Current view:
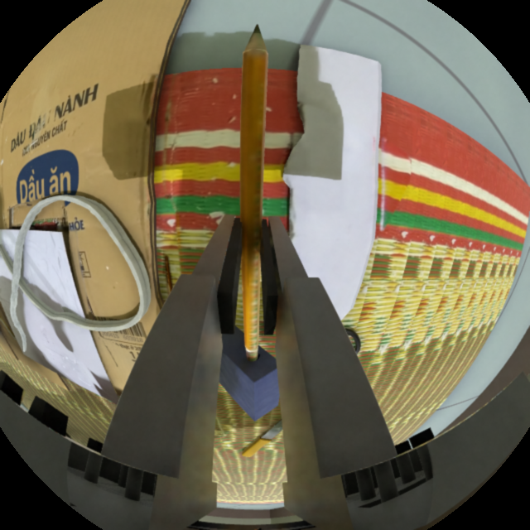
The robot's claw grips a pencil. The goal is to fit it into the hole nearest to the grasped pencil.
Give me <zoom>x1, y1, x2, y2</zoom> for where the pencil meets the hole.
<zoom>210, 300, 310, 400</zoom>
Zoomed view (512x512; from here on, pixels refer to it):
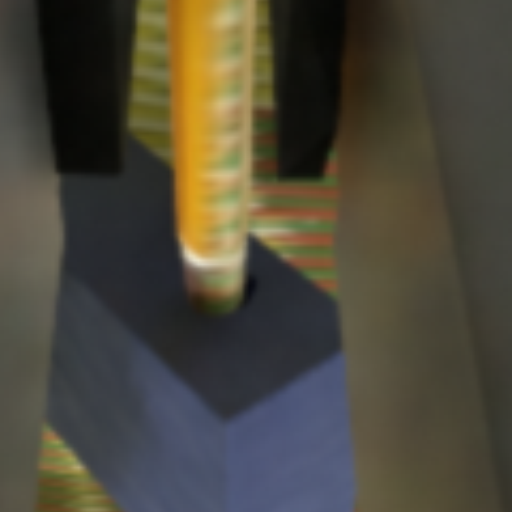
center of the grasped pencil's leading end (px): (214,296)
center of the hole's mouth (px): (220,287)

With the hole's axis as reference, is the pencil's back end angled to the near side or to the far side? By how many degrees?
near side, 12°

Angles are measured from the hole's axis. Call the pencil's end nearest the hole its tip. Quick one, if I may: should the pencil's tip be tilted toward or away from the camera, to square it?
Toward
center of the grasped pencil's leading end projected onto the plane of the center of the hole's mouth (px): (214,299)

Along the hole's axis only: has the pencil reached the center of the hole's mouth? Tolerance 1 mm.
yes
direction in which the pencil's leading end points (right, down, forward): [-0.04, 0.83, 0.55]
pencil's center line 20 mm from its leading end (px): (213,200)
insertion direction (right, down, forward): [-0.03, 0.93, 0.36]
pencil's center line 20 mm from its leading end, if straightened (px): (213,172)
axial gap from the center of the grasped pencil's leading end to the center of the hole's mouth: 0.6 mm

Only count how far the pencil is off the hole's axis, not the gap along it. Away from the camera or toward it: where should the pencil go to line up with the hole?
Away from it

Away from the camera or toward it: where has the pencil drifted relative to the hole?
Toward it
